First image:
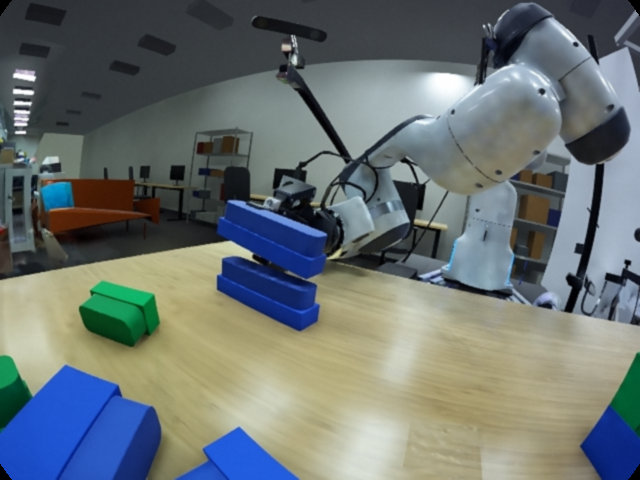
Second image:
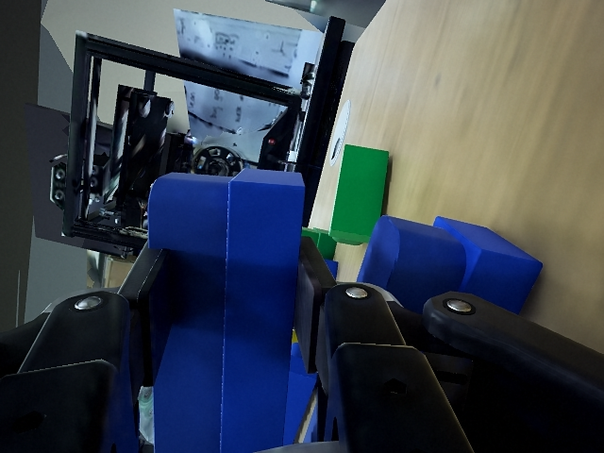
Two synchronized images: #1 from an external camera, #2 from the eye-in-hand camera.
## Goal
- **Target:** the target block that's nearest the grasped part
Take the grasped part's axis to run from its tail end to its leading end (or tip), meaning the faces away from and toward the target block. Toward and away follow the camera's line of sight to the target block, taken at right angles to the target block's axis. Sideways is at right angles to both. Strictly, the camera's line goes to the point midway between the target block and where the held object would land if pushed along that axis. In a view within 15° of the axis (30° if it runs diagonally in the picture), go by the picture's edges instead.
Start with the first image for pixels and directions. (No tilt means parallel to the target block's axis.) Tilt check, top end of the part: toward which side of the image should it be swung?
Left

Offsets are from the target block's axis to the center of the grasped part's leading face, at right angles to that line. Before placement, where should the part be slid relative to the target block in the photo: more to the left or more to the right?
It should be slid more to the right.

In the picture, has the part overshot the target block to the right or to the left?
It has overshot to the left.

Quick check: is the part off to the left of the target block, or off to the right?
It's off to the left.

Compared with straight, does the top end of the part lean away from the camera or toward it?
toward

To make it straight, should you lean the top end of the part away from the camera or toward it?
away

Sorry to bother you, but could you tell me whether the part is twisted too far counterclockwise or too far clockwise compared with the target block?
Counterclockwise

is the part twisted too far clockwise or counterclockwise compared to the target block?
counterclockwise

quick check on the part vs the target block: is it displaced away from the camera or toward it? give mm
away from the camera, 7 mm

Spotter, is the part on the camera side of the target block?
No
